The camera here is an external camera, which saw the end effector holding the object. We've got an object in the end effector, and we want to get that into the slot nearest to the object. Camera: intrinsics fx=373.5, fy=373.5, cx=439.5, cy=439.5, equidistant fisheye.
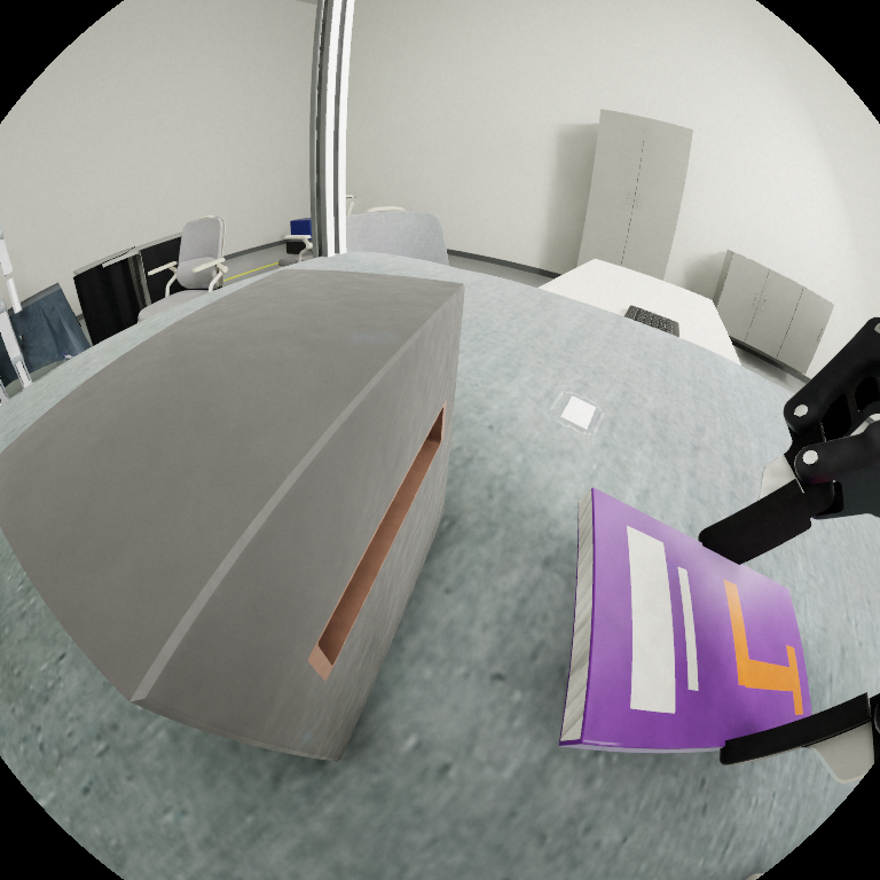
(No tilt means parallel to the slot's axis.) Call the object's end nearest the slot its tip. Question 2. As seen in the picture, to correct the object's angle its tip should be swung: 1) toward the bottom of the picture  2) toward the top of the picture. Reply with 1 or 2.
1
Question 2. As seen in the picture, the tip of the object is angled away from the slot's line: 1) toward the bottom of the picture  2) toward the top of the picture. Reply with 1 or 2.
2
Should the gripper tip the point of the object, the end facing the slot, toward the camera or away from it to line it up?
Away from it
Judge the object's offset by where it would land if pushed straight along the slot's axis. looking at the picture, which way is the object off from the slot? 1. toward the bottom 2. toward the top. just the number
1
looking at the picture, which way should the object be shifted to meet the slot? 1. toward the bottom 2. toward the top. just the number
2
